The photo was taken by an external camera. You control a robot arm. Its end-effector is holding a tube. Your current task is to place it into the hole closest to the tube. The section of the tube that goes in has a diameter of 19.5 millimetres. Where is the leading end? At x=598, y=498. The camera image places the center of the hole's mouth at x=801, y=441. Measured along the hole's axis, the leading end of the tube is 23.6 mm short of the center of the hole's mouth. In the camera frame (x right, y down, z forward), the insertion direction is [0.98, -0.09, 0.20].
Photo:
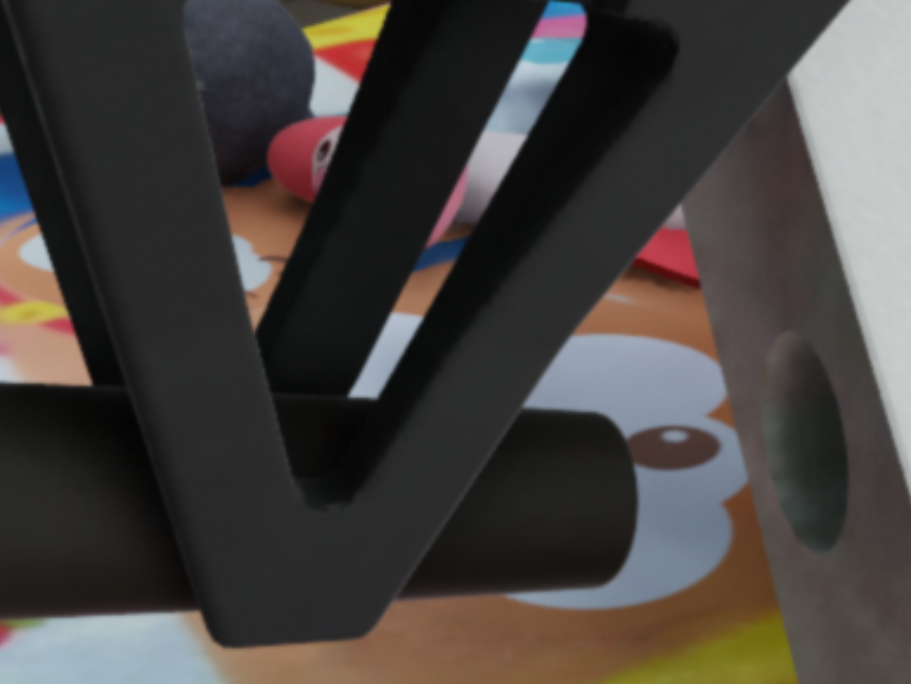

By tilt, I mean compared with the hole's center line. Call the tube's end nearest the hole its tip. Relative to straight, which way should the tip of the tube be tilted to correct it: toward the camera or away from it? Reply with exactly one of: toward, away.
toward

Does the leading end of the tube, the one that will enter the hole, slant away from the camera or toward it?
away

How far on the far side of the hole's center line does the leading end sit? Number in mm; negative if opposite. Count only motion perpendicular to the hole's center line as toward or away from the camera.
-1.6

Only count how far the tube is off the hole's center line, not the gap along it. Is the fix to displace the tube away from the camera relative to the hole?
Yes

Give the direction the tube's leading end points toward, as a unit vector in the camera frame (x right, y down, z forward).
[0.90, 0.08, 0.42]

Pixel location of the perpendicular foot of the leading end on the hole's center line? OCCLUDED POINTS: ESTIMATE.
x=591, y=468

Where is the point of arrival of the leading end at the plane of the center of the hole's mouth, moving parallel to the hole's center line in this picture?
x=812, y=470
